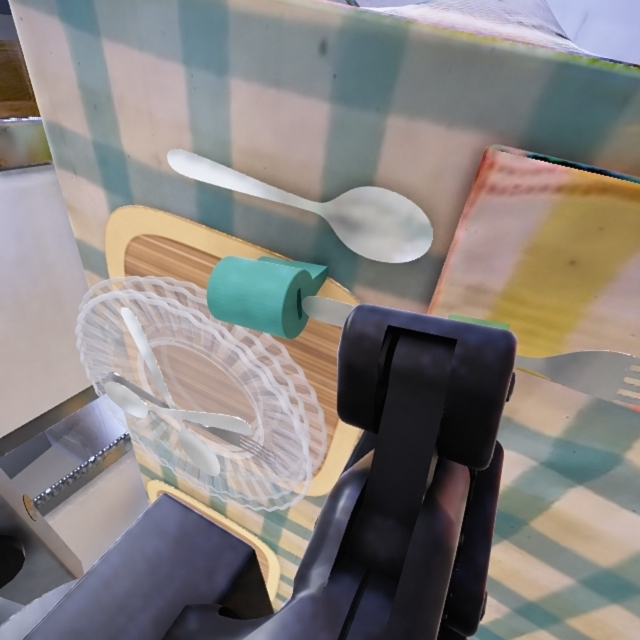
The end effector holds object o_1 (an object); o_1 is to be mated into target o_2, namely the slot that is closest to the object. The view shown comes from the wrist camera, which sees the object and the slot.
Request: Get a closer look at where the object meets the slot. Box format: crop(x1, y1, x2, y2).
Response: crop(270, 260, 370, 360)
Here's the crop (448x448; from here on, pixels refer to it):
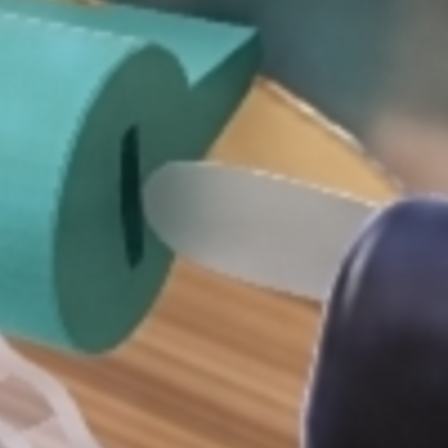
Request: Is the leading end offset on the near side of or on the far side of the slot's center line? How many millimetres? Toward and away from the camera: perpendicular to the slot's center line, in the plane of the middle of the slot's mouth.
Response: 3 mm to the near side
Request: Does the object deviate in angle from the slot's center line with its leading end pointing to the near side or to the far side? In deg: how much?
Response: 6.1° to the far side
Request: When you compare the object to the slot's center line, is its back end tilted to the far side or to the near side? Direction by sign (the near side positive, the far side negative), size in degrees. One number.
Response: 6.1
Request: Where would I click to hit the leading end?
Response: [144, 202]
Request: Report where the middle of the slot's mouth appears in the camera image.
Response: [130, 201]
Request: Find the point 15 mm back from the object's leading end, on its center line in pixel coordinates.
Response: [255, 228]
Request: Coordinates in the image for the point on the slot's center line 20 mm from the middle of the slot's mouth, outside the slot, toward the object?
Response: [283, 236]
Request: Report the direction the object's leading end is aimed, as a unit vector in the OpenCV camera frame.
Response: [-0.87, -0.21, 0.44]
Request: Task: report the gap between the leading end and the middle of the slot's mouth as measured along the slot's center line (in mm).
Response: 3
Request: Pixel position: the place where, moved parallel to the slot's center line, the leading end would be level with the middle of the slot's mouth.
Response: [121, 197]
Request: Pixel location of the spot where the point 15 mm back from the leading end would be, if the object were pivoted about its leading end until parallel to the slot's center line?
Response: [260, 229]
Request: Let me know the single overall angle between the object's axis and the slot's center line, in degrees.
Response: 6.1
